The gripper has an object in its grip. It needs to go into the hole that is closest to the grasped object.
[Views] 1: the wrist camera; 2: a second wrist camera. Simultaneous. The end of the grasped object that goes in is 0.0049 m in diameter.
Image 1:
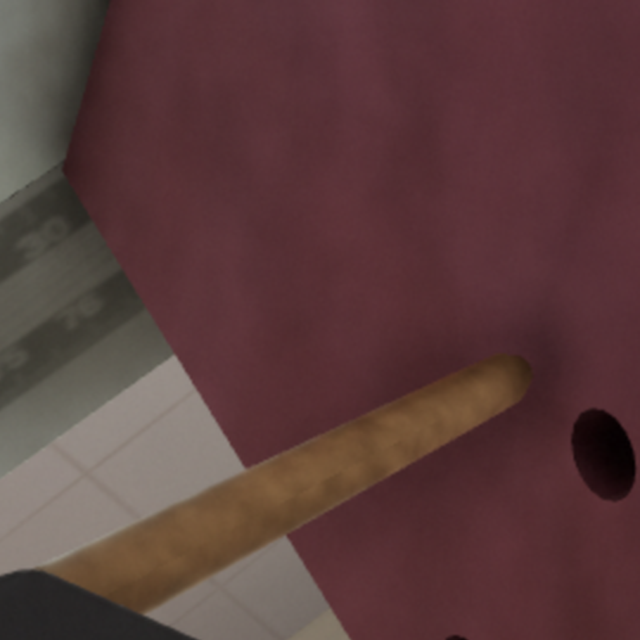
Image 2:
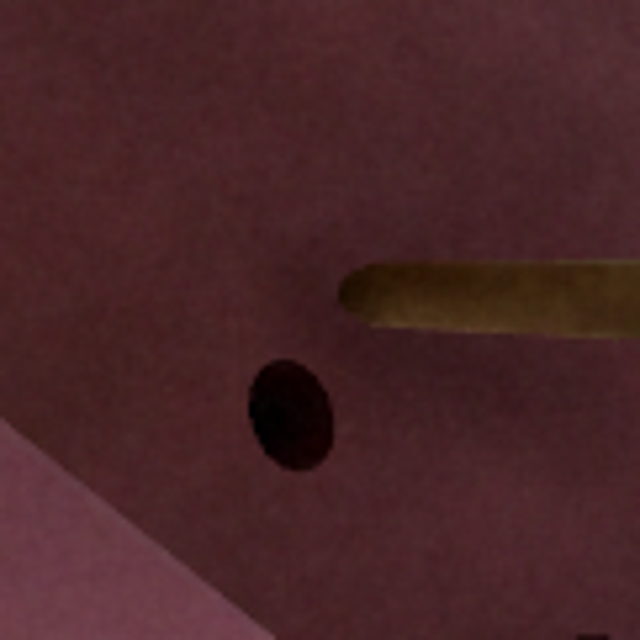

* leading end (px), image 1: [518, 372]
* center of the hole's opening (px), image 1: [603, 454]
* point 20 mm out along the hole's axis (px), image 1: [379, 531]
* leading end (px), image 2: [353, 293]
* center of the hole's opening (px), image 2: [292, 415]
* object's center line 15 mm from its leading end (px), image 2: [539, 297]
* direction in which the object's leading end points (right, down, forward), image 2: [-0.83, 0.05, 0.56]
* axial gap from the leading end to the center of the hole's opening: 1.7 mm
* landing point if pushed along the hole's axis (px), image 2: [333, 301]
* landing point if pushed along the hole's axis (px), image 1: [535, 366]

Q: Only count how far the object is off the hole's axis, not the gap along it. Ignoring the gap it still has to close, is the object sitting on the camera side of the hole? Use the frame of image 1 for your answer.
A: No

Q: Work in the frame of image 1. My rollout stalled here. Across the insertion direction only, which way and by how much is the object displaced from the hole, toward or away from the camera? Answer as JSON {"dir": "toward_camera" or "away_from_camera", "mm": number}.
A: {"dir": "away_from_camera", "mm": 4.5}

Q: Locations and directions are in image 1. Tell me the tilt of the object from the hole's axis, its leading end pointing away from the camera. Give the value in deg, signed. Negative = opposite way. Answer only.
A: 15.5

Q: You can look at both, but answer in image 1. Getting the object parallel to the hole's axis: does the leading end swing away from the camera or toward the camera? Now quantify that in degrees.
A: 15.5° toward

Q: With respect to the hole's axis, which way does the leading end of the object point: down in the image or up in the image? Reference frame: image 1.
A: up

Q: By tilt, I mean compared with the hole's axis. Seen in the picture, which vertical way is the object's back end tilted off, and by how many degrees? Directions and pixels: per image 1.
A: Down, 7.1°
